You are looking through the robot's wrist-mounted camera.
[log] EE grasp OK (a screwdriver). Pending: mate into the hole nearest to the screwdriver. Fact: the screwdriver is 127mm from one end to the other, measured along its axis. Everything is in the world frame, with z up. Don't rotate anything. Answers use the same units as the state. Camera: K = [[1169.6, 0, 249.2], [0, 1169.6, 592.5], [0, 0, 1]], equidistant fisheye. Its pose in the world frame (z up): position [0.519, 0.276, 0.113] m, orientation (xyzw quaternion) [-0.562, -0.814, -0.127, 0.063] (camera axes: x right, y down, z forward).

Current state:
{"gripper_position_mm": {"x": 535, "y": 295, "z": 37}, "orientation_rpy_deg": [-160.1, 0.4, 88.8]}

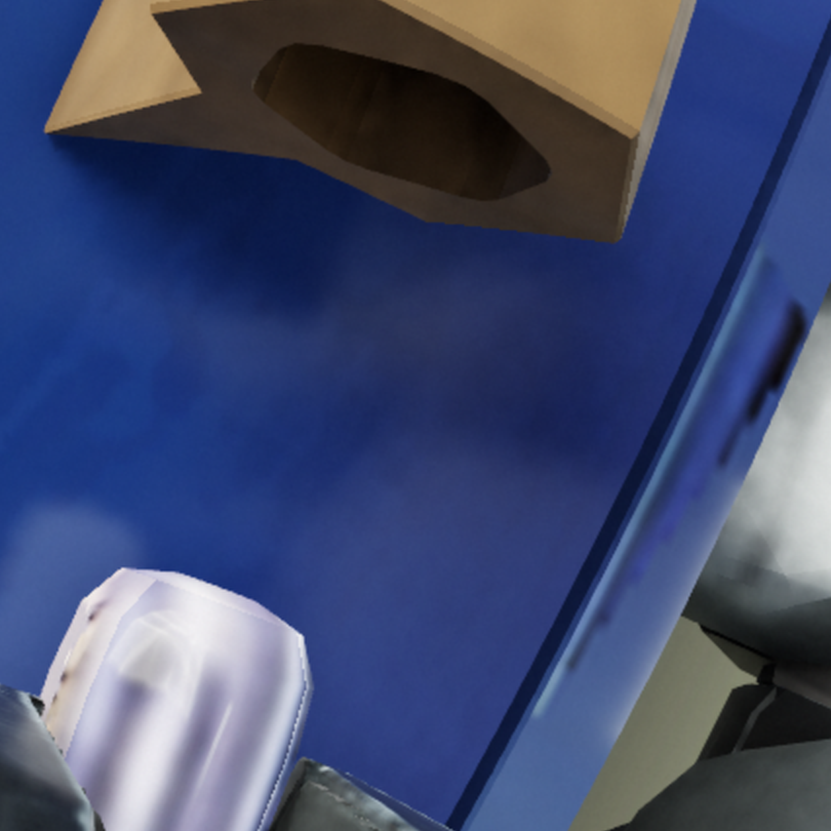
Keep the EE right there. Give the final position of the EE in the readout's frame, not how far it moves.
{"x": 535, "y": 295, "z": 37}
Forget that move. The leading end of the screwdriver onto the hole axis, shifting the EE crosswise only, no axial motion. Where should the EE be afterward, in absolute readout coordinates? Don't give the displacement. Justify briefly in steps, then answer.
Now at {"x": 535, "y": 295, "z": 37}
Move by {"x": 0, "y": -1, "z": 3}
x: 535 + 0 = 535
y: 295 - 1 = 294
z: 37 + 3 = 40
Answer: {"x": 535, "y": 294, "z": 40}
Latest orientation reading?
[-160.1, 0.4, 88.8]
